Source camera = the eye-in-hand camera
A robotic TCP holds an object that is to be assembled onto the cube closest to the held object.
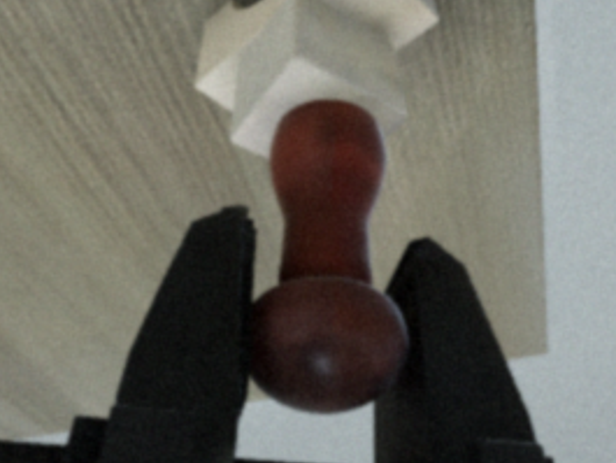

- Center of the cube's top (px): [317, 130]
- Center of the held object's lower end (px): [328, 136]
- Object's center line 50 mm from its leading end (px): [323, 359]
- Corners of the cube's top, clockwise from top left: [296, 57], [411, 118], [334, 190], [224, 142]
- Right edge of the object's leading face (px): [383, 135]
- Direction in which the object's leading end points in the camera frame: [0.01, -0.68, 0.74]
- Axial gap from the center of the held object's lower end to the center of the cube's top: 2.3 mm
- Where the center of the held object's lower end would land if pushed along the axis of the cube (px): [328, 129]
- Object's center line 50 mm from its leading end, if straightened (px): [342, 354]
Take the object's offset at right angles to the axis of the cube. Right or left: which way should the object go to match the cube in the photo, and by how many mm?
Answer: Left, 2.4 mm
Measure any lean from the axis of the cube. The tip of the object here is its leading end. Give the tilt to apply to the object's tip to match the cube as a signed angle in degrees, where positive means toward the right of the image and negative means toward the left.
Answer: -4°
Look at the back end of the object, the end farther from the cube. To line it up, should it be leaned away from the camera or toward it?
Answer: Toward it
